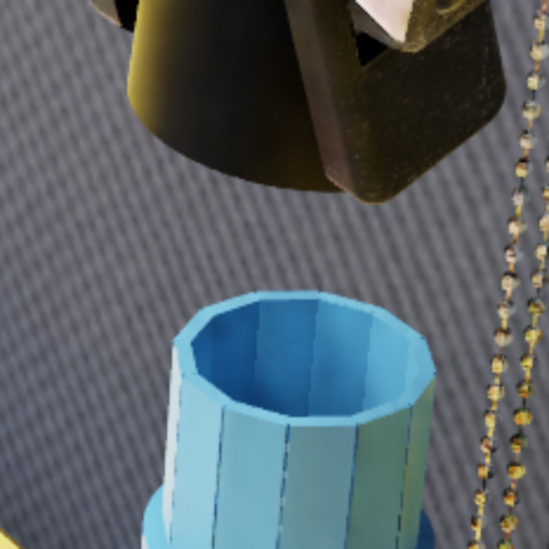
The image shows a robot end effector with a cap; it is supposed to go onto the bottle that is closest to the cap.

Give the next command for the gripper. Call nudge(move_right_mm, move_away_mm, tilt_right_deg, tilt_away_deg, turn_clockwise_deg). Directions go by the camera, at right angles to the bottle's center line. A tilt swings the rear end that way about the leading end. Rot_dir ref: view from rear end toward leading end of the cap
nudge(4.2, 9.4, -4, 1, 0)
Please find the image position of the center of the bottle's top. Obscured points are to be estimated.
(305, 355)
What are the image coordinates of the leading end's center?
(290, 108)
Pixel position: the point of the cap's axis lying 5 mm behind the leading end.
(296, 70)
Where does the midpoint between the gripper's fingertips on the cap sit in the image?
(300, 75)
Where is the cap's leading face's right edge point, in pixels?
(452, 133)
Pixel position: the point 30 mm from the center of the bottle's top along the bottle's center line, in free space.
(324, 137)
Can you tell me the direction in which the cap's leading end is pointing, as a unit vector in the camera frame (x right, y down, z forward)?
[-0.16, 0.84, 0.52]
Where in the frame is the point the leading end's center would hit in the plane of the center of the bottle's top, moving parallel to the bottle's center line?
(266, 393)
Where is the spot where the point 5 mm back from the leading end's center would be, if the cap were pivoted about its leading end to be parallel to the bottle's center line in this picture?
(293, 69)
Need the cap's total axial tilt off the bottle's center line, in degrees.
4.5
